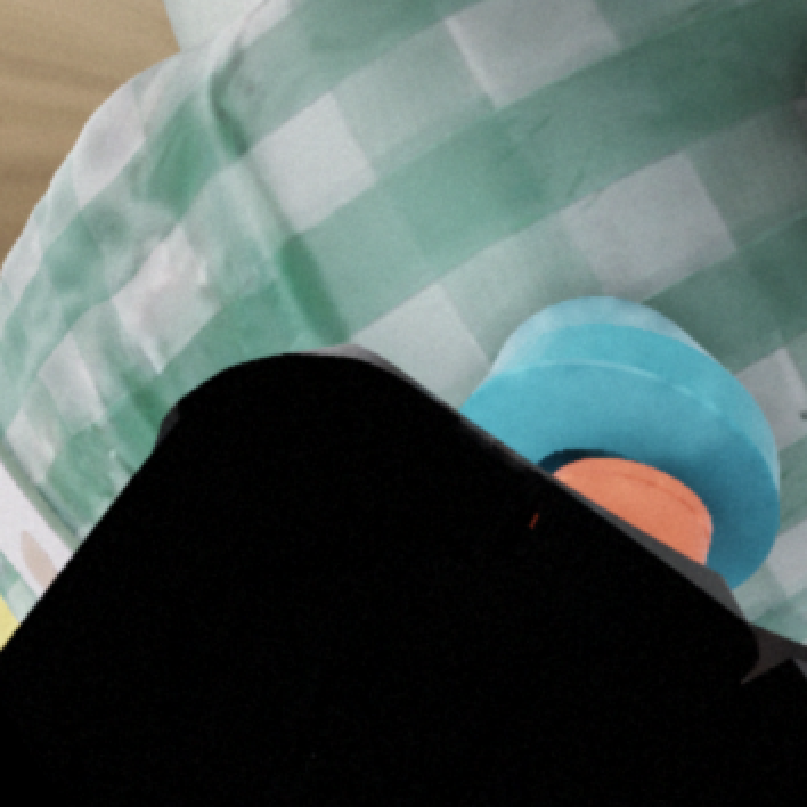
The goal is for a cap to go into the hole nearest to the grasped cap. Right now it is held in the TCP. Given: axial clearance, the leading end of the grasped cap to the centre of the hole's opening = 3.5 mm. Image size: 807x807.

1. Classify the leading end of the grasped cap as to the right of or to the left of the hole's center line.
Right

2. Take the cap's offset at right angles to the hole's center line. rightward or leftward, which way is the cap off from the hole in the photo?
rightward

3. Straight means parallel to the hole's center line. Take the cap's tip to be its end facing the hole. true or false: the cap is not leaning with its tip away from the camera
true

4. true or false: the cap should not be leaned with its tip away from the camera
false

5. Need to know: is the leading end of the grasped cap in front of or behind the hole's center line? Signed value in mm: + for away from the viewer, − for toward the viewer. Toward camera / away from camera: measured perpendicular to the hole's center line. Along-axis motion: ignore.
-4.4

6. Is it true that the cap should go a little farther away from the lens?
Yes

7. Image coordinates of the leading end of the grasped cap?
(625, 520)

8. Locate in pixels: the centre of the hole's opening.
(602, 514)

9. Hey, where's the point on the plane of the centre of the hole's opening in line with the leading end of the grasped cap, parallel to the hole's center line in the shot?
(629, 507)
